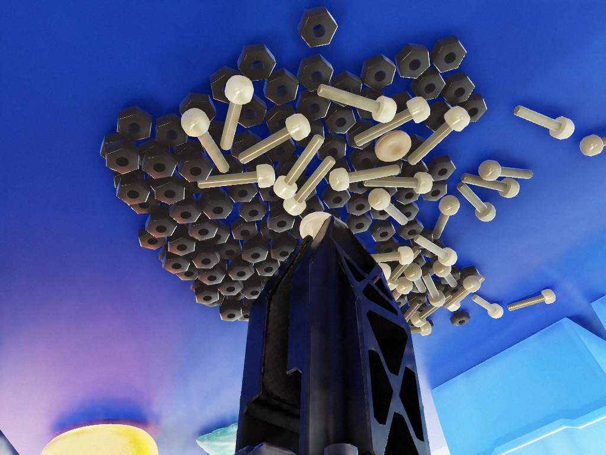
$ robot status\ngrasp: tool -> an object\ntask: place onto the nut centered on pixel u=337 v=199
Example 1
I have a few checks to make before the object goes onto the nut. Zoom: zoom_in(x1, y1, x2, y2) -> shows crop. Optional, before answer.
zoom_in(240, 170, 360, 290)
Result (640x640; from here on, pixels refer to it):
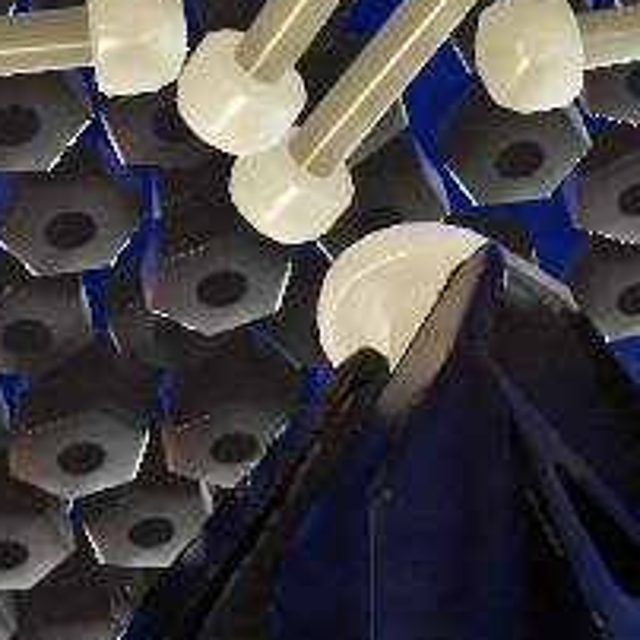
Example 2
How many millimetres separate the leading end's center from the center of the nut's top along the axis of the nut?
7.2 mm
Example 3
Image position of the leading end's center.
(425, 306)
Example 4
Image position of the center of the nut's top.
(519, 160)
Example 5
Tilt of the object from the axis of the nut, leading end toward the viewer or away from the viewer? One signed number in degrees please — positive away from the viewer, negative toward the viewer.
12
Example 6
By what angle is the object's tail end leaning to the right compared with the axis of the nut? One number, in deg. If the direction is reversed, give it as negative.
-10
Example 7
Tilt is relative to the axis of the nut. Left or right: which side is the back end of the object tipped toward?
Left
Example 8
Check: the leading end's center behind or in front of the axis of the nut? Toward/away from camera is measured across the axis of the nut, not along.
Behind
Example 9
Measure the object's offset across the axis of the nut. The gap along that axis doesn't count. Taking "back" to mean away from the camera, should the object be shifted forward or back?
forward
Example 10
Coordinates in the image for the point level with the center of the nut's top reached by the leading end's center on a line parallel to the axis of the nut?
(398, 212)
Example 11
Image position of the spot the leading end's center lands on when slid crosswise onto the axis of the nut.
(551, 253)
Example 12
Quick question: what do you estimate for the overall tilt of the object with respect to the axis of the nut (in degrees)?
16
